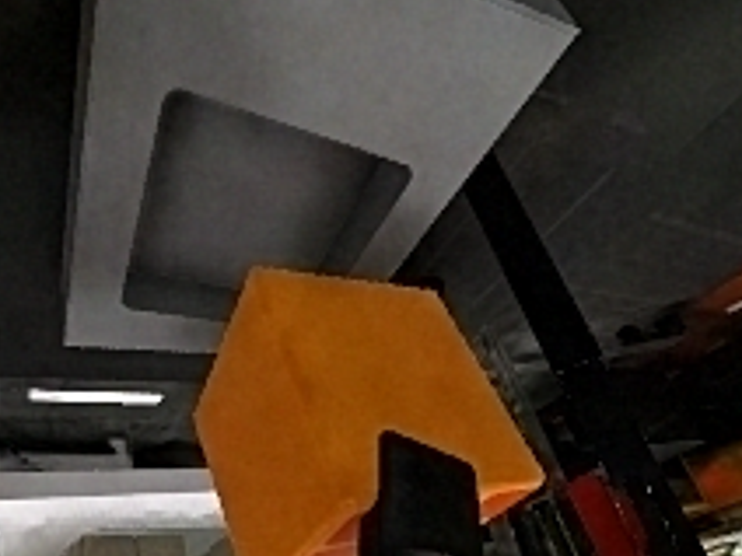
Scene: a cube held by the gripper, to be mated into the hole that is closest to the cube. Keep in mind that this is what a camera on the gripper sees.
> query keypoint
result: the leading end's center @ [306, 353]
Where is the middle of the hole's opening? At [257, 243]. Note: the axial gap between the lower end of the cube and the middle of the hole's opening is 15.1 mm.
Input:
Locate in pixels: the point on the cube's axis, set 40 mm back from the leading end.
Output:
[362, 483]

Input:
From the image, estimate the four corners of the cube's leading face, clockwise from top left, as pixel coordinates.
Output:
[248, 264], [443, 275], [343, 410], [188, 421]

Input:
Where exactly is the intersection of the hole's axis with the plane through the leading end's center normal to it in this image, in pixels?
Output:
[270, 293]

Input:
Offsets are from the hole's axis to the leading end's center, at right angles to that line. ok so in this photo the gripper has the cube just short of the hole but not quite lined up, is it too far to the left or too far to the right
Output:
too far to the right

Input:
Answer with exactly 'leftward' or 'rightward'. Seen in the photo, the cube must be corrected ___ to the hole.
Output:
leftward

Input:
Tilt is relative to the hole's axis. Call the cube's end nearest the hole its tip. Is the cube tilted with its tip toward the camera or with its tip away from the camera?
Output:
It's tilted 2° with its tip away from the camera.

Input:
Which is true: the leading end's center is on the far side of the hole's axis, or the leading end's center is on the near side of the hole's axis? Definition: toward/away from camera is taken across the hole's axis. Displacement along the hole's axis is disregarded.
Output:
Far side

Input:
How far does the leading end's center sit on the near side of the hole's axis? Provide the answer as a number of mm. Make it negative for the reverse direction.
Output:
-28.6

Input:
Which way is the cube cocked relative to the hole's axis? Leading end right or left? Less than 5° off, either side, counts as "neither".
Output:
Left

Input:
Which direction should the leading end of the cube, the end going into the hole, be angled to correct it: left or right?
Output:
right

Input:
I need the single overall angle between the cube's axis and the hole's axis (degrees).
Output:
7°
